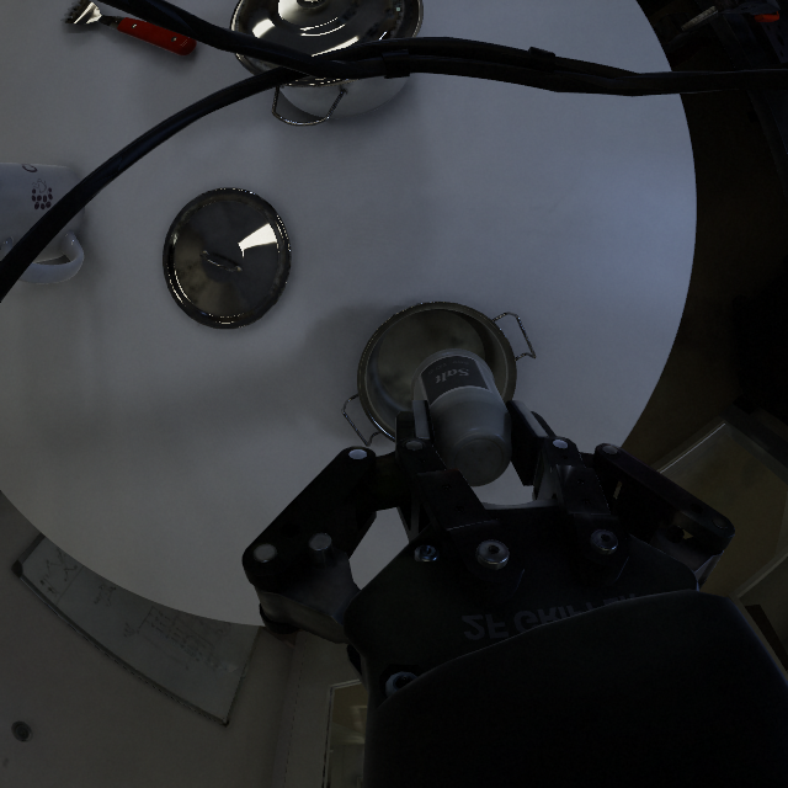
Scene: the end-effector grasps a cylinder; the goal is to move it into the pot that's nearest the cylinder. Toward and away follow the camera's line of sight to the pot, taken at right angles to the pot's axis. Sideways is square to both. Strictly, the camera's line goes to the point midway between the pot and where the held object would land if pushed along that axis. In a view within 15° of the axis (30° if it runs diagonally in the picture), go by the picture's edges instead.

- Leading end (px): (452, 388)
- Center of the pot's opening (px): (438, 382)
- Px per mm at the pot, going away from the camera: 1.5
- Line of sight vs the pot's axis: 23 degrees
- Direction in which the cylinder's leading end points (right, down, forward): [0.00, -0.39, 0.92]
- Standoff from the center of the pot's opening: 27.3 mm
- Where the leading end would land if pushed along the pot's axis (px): (445, 371)
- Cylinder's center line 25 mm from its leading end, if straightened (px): (459, 408)
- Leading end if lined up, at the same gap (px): (444, 401)
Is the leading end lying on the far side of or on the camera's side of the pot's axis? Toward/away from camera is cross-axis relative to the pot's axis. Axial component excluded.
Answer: Camera's side
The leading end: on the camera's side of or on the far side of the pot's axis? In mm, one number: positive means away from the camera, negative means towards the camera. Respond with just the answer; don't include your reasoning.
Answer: -5.5
